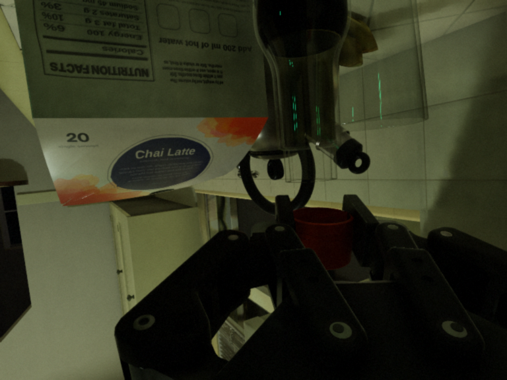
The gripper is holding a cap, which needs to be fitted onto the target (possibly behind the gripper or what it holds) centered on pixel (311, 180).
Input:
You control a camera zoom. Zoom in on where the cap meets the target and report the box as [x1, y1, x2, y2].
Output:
[250, 160, 370, 280]
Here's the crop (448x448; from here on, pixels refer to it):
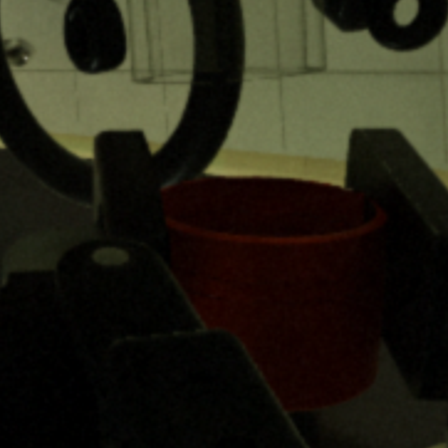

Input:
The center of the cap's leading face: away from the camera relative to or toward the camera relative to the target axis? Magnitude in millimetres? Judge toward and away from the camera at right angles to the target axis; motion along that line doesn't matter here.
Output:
Can't tell exactly from this view: probably between 16.0 mm toward and 4.0 mm away. I'd look again from closer, or from another side.

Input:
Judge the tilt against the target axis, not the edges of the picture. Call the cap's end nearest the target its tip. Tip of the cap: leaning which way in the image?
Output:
Right

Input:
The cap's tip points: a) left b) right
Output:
b

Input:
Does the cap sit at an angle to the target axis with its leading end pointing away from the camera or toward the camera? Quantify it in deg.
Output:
5 degrees toward

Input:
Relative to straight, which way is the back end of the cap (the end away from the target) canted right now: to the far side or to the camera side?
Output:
Far side

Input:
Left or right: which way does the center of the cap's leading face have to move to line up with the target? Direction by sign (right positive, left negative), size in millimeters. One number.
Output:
-3.6

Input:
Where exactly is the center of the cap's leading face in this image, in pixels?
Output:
[263, 204]

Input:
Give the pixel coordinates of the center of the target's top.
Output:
[228, 74]

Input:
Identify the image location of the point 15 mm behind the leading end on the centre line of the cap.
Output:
[260, 311]

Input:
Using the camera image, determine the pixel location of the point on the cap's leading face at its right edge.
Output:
[386, 208]

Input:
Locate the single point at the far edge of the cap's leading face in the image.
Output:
[260, 175]

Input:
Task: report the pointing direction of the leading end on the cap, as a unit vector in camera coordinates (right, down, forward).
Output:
[-0.02, -0.98, -0.19]

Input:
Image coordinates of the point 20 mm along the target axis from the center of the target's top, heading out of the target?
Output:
[236, 219]

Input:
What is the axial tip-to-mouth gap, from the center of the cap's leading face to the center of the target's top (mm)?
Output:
17.3

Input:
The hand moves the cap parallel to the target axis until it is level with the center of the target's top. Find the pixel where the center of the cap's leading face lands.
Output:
[255, 75]
